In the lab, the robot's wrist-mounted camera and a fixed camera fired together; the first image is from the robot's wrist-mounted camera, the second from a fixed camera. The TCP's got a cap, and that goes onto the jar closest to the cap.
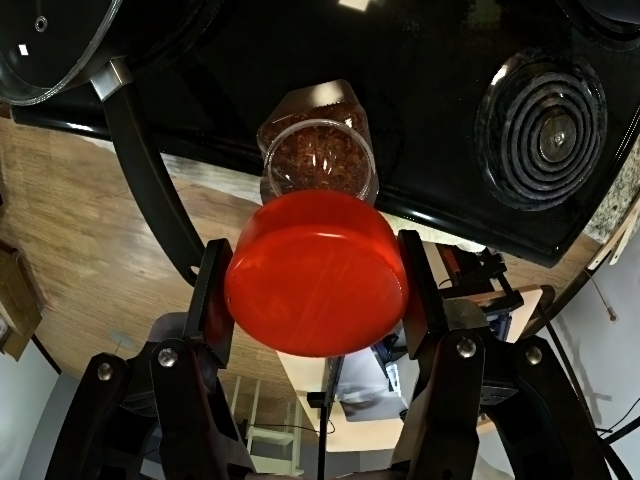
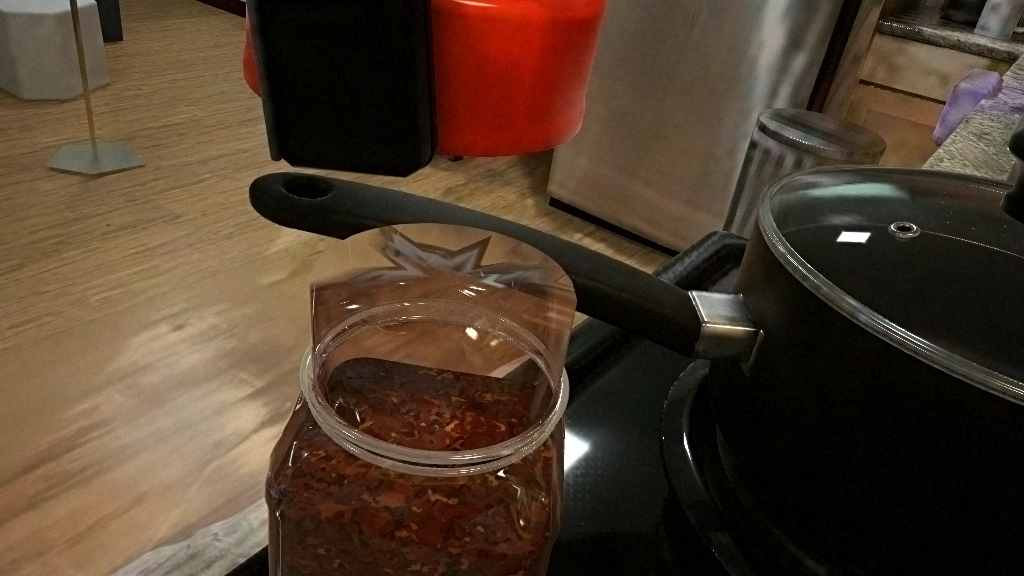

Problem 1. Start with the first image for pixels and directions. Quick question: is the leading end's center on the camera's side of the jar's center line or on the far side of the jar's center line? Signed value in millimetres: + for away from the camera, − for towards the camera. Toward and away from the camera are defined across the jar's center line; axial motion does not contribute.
8
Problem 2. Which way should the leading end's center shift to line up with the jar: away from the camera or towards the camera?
towards
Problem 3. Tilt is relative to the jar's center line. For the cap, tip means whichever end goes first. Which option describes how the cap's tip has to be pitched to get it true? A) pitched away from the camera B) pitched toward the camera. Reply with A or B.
B
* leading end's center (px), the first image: (316,262)
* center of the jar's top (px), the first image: (317,193)
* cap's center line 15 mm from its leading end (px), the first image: (315,293)
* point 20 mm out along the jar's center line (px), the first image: (316,219)
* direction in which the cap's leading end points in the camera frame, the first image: [0.02, -0.57, 0.82]
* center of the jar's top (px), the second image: (446,280)
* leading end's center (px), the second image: (419,91)
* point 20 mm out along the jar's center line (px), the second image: (457,183)
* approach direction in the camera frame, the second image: [-0.13, 0.86, 0.50]
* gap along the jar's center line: 35 mm
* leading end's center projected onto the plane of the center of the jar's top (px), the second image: (405,270)
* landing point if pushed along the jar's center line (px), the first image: (319,210)
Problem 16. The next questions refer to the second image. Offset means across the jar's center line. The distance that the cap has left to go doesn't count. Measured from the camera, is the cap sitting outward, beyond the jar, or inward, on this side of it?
Outward
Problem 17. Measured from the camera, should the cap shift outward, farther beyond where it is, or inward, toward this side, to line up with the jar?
Inward
